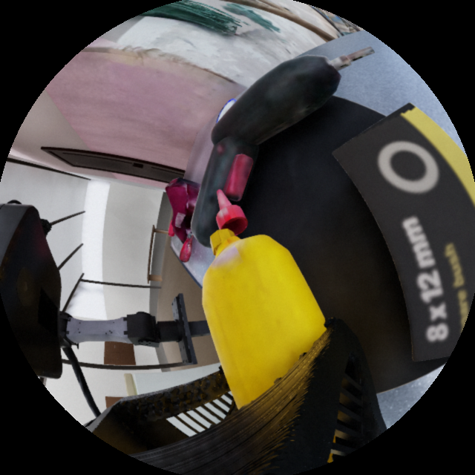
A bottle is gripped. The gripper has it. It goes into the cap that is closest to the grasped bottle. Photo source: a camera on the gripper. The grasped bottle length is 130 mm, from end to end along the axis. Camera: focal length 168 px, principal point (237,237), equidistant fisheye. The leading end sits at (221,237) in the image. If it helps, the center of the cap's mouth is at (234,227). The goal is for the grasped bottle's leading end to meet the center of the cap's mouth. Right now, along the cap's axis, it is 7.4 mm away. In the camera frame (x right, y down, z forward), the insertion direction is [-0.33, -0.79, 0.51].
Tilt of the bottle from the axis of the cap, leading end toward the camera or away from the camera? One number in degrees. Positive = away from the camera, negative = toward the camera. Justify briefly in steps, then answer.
If it were straight, the bottle would be seen about 57° from end-on
It's seen about 52° from end-on
Its back end leans 57 - 52 = 5° toward the camera, so its leading end points away from the camera
Answer: 5

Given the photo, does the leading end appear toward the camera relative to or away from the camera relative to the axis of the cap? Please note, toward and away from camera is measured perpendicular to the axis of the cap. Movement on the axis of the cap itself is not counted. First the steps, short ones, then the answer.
Leading end at (221,237), cap at (234,227)
Gap along the axis ≈ 7.4 mm
Pushed straight in, it lands at (218,227)
Its miss has a component of 5.2 px toward the camera
Scale that way ≈ 0.92 px/mm
Offset = 5.2 / 0.92 = 5.7 mm
Answer: toward
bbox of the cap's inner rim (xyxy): [221, 218, 246, 235]
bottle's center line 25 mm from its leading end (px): (234,273)
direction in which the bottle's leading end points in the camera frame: [-0.32, -0.75, 0.58]
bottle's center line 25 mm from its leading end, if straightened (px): (235,275)
